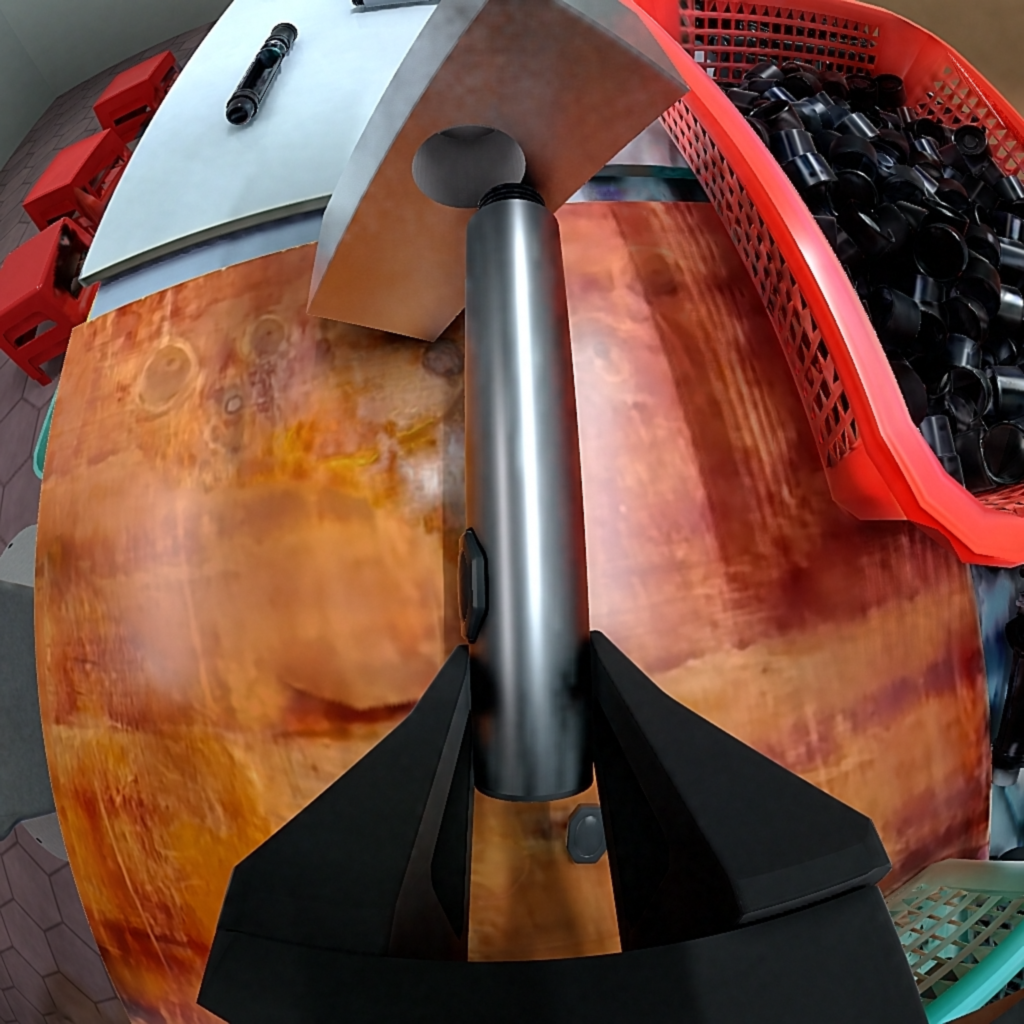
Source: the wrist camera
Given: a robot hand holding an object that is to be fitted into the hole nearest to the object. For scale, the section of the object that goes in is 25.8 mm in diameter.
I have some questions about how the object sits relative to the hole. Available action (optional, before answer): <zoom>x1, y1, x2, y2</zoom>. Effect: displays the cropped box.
<zoom>220, 40, 780, 600</zoom>
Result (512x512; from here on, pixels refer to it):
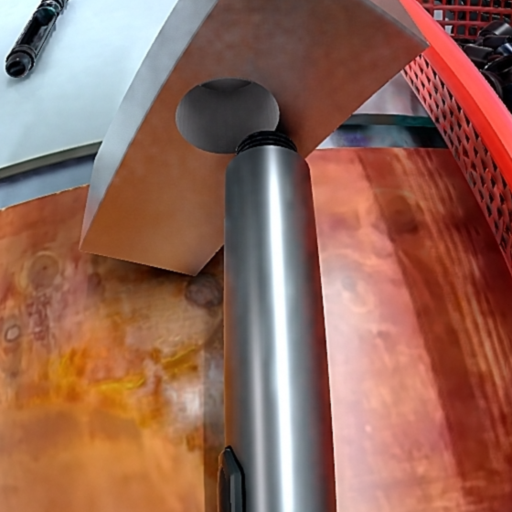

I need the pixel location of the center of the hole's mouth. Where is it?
[227, 117]

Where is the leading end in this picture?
[266, 149]

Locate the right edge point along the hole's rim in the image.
[279, 113]

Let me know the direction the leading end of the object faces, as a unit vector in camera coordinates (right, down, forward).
[-0.03, -0.98, 0.20]

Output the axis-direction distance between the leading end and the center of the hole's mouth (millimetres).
2.2

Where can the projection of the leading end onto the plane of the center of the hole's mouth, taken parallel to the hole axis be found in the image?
[266, 145]

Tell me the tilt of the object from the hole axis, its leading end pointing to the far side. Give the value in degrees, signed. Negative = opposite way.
-3

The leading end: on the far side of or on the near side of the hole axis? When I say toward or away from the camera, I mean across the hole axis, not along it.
far side

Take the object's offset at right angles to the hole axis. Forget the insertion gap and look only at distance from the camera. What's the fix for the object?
Move it toward the camera.

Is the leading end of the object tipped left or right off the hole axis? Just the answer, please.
right

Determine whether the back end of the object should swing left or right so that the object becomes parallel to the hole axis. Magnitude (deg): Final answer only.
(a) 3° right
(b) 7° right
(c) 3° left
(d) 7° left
a
